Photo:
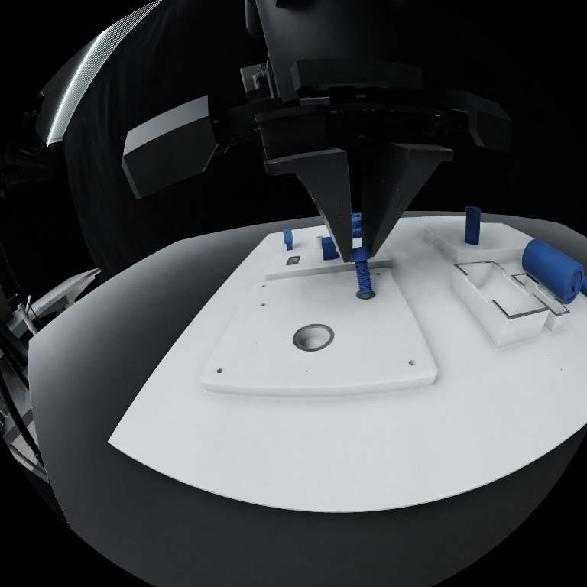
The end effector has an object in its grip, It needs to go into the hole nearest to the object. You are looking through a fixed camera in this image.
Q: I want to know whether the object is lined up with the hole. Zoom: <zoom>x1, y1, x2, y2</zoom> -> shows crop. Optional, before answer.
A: <zoom>310, 220, 410, 320</zoom>
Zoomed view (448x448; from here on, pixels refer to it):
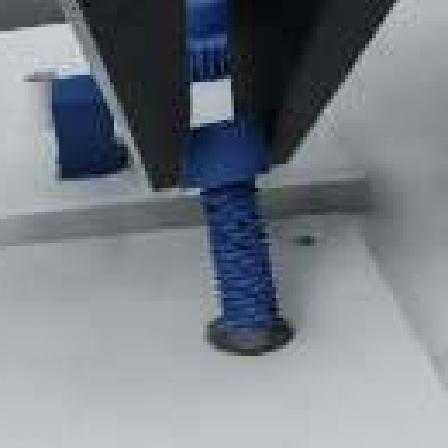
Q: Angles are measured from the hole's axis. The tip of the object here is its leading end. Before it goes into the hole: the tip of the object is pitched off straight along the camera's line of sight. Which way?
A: Toward the lens
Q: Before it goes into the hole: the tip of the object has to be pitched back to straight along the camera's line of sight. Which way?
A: Away from the lens
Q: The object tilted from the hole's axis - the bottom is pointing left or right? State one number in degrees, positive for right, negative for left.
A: 7
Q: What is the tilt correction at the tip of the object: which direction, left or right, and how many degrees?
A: Left, 7°
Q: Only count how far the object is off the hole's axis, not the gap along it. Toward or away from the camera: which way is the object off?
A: Toward the camera
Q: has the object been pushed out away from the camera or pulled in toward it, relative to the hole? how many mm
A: pulled in toward the camera, 4.6 mm
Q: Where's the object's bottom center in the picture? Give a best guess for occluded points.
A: (251,325)
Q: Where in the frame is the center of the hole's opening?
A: (248,332)
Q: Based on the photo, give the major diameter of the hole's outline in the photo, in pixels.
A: 60
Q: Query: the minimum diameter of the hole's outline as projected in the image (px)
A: 31
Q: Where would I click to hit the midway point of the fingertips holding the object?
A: (203,167)
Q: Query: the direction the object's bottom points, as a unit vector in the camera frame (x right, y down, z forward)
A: [0.23, 0.96, 0.16]
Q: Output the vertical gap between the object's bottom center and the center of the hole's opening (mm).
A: 3.8
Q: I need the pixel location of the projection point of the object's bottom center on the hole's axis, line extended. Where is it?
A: (247,309)
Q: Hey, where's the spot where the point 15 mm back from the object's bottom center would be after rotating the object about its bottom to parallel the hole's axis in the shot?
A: (247,226)
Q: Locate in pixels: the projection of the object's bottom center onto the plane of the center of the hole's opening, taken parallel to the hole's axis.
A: (252,349)
